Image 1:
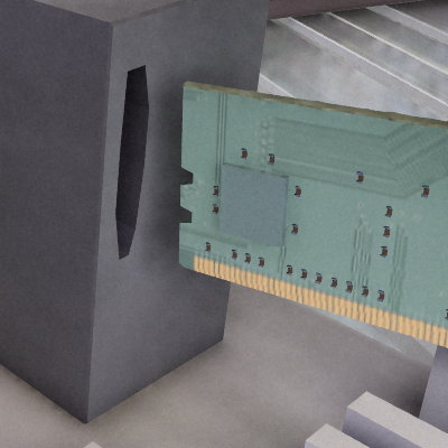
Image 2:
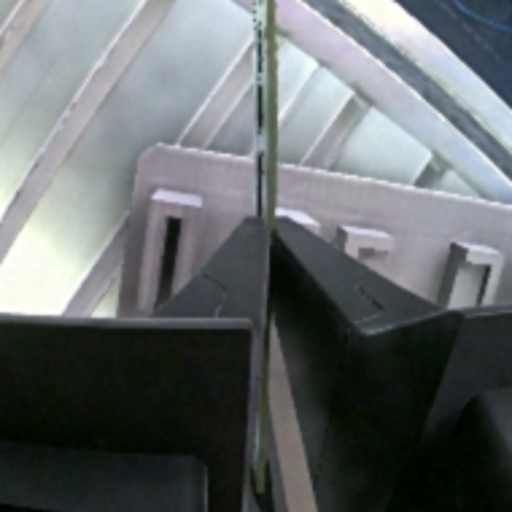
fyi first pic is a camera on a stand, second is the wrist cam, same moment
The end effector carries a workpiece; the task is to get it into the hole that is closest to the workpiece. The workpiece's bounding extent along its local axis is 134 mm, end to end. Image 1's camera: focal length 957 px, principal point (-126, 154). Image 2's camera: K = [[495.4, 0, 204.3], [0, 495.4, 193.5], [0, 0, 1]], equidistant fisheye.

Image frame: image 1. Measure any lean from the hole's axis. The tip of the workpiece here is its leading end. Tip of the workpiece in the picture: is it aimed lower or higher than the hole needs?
lower
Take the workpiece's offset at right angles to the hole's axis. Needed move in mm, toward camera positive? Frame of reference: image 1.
2.5 mm
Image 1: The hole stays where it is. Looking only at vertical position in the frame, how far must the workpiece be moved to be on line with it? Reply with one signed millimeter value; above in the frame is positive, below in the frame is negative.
-1.5 mm
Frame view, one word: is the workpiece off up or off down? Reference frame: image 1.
up
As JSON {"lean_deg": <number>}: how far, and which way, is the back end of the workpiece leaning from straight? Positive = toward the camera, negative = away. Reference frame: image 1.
{"lean_deg": -6}
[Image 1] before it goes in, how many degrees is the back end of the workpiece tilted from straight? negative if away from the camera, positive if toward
-6°
